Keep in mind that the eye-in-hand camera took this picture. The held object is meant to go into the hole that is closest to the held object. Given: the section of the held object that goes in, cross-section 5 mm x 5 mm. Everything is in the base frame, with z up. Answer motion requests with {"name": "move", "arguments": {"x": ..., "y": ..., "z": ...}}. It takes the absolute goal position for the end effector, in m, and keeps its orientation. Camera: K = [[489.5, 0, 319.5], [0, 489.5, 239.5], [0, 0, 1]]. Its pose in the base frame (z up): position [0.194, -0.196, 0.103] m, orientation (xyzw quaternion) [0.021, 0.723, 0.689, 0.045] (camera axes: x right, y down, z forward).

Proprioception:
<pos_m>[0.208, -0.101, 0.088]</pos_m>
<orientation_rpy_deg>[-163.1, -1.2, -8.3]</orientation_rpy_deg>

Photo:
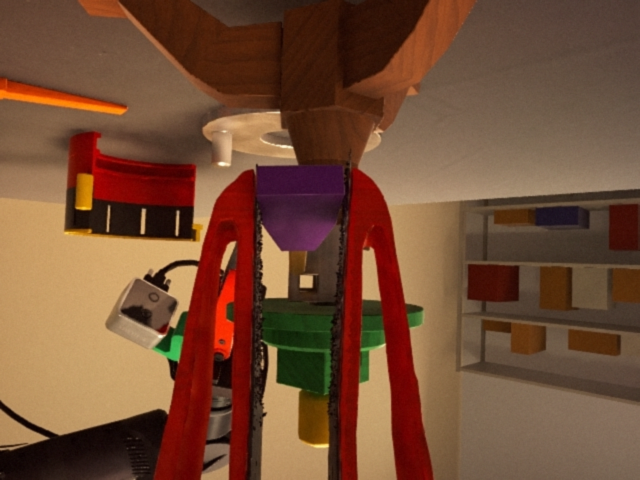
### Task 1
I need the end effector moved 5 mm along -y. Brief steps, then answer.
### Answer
Now at [0.208, -0.101, 0.088]
Move by [0.000, -0.005, 0.000]
x: 0.208 + 0.000 = 0.208
y: -0.101 - 0.005 = -0.106
z: 0.088 + 0.000 = 0.088
Answer: {"name": "move", "arguments": {"x": 0.208, "y": -0.106, "z": 0.088}}
